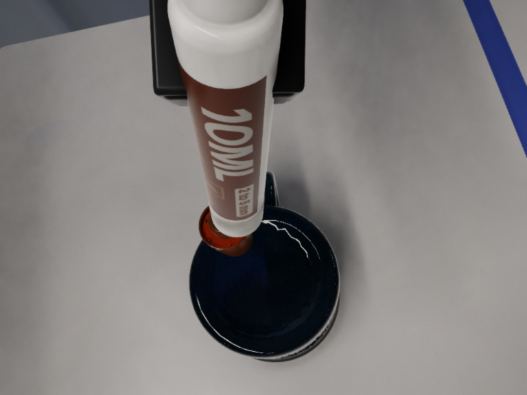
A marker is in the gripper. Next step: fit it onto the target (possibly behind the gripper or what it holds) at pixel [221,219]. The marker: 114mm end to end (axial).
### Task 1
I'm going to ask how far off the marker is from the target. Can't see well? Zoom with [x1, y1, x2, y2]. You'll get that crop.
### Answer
[190, 170, 290, 270]
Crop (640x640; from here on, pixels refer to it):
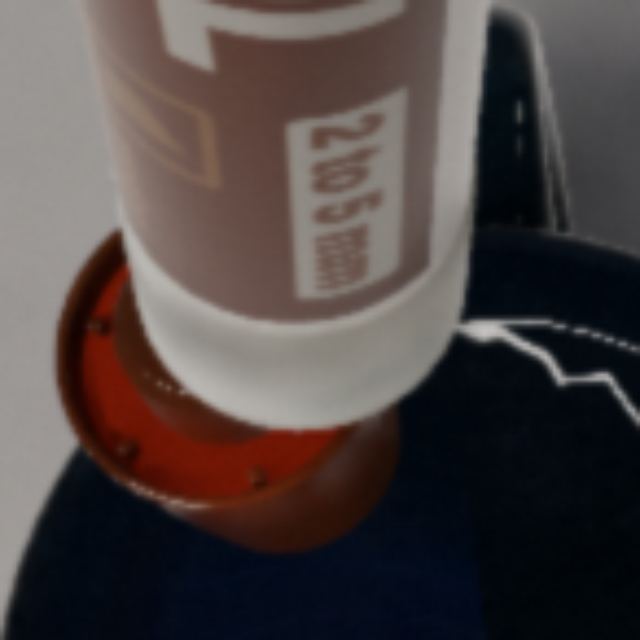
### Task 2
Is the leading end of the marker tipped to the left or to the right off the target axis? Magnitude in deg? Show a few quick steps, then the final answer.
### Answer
Leading end at (301, 274)
30 mm back along its center line: (288, 38)
If it were straight, that would be at (185, 70)
The difference has a component of 100.0 px to the right
At about 22.53 px/mm, that's 100.0 / 22.53 = 4.4 mm
Its top leans asin(4.4 / 30) = 8° that way, so its leading end points to the left
Final answer: 8 deg left
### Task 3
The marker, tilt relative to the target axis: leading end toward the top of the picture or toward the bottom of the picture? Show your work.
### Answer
Leading end at (301, 274)
30 mm back along its center line: (288, 38)
If it were straight, that would be at (185, 70)
The difference has a component of 30.7 px toward the top of the picture
At about 21.22 px/mm, that's 30.7 / 21.22 = 1.4 mm
Its top leans asin(1.4 / 30) = 3° that way, so its leading end points toward the bottom of the picture
Final answer: Down
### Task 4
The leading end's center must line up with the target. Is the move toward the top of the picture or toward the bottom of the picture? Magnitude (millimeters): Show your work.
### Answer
Leading end at (301, 274), target at (198, 317)
Gap along the axis ≈ 2.3 mm
Pushed straight on, it lands at (308, 287)
Its miss has a component of 27.2 px toward the top of the picture
Scale that way ≈ 17.49 px/mm
Offset = 27.2 / 17.49 = 1.6 mm
Final answer: 1.6 mm down
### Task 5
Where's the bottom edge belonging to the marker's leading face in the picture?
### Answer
(297, 433)
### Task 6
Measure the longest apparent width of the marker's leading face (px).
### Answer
330
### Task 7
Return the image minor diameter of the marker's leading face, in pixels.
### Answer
307
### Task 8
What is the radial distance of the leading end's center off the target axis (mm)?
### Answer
6.3
